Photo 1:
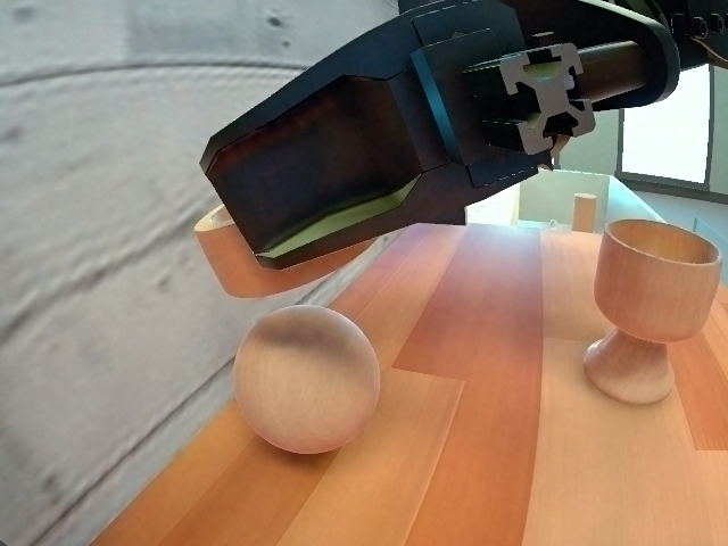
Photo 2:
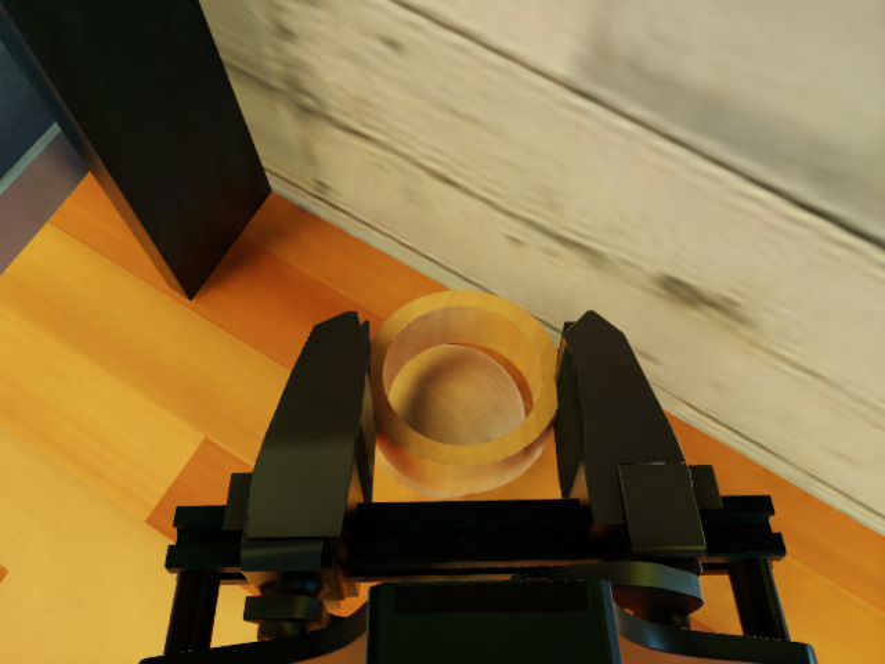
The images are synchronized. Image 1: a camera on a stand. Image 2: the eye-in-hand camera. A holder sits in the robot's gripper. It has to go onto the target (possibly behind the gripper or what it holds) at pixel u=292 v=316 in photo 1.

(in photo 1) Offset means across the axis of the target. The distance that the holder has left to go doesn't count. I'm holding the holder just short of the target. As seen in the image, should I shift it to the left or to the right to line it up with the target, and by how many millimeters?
To the left, 4.9 mm
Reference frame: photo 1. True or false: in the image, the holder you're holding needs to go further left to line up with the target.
True
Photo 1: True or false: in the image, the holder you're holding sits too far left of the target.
False
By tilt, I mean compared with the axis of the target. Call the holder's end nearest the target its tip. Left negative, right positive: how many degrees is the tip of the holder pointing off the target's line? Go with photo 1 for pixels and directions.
13°
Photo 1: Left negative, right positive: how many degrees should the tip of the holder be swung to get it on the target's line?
-13°
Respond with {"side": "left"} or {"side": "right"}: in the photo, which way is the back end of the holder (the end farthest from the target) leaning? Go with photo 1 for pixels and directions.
{"side": "left"}
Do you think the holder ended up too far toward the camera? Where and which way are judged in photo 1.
No
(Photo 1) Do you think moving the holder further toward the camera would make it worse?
No
